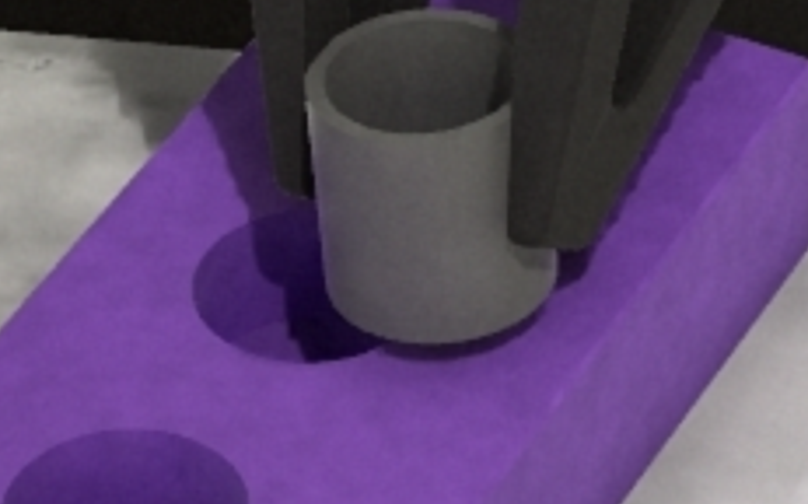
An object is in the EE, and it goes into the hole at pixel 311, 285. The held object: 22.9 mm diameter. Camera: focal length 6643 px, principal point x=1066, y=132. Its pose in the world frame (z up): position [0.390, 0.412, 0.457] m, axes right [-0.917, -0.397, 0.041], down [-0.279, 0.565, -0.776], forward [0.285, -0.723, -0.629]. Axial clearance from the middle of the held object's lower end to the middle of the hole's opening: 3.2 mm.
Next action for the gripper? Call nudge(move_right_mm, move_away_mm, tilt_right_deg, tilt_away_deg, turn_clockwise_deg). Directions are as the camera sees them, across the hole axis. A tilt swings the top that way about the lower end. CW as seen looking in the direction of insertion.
nudge(-13.0, 2.7, 3, -4, 0)
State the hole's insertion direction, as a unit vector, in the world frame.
[0.00, 0.00, -1.00]
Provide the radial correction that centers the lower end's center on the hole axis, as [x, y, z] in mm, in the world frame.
[12.6, 4.0, 0.0]
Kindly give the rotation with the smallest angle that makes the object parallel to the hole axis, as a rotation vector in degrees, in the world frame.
[-2, -5, 0]
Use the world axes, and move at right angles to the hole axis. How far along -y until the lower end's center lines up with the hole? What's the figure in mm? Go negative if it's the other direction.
-4.0
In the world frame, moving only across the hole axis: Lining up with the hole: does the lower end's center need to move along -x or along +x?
+x
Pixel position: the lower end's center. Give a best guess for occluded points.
x=441, y=273
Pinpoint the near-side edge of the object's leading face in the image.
x=444, y=343
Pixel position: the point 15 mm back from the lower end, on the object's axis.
x=430, y=150
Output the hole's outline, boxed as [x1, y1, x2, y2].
[192, 209, 429, 362]
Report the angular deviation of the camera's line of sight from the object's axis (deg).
53
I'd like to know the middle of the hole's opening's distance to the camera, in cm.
66.7 cm
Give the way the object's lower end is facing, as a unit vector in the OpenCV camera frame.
[0.02, 0.81, 0.58]
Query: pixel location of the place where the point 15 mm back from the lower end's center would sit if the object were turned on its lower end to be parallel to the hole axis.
x=438, y=156
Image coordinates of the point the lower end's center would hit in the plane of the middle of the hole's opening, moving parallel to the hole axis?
x=442, y=298
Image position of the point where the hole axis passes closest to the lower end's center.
x=310, y=260
